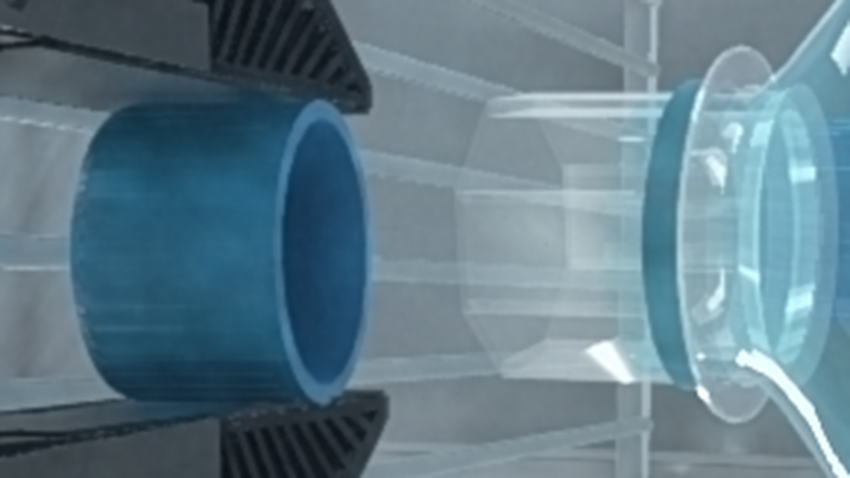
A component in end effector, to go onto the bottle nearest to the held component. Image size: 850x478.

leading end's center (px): (328, 252)
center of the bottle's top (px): (518, 233)
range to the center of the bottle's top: 15.4 cm
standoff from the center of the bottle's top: 30 mm
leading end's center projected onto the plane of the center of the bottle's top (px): (598, 256)
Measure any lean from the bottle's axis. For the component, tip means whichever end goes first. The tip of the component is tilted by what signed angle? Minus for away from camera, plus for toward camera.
-13°
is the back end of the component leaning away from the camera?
no
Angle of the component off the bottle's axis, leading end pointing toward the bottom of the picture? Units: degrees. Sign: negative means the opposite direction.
-1
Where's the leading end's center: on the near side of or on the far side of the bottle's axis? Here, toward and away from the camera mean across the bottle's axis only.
far side
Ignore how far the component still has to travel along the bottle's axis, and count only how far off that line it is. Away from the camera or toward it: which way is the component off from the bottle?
away
